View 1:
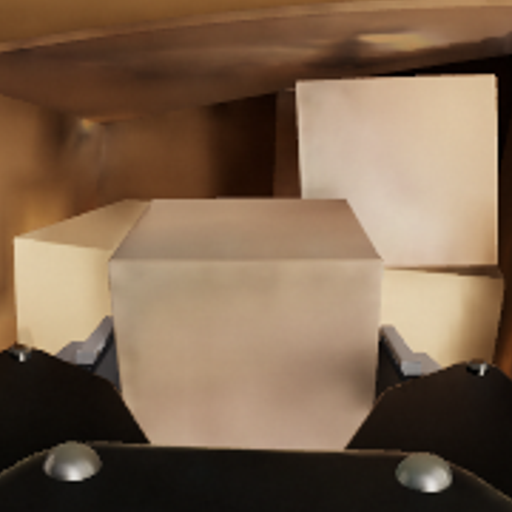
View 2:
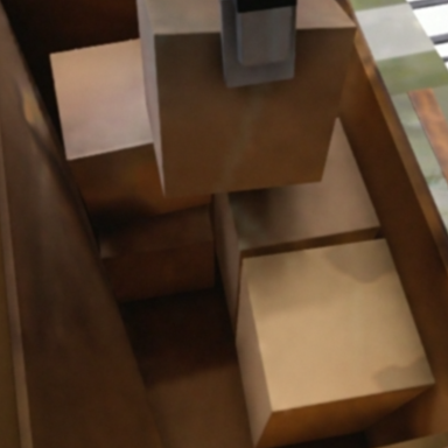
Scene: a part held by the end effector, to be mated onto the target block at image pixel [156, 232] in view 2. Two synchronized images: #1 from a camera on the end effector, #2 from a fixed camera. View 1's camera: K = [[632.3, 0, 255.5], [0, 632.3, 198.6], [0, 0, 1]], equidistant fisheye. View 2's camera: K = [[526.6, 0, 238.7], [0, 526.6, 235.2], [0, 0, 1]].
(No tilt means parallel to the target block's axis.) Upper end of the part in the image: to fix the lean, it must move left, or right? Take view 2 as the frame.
left
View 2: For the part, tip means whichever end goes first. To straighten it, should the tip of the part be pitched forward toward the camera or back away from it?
The tip should be pitched back away from the camera.
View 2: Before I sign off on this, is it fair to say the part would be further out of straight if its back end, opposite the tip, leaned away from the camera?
Yes
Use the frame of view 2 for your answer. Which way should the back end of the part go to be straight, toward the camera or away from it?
Toward the camera, by 15°.
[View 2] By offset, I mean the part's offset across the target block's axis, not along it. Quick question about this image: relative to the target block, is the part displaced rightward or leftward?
It's displaced rightward.
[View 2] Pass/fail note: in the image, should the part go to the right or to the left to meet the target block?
To the left
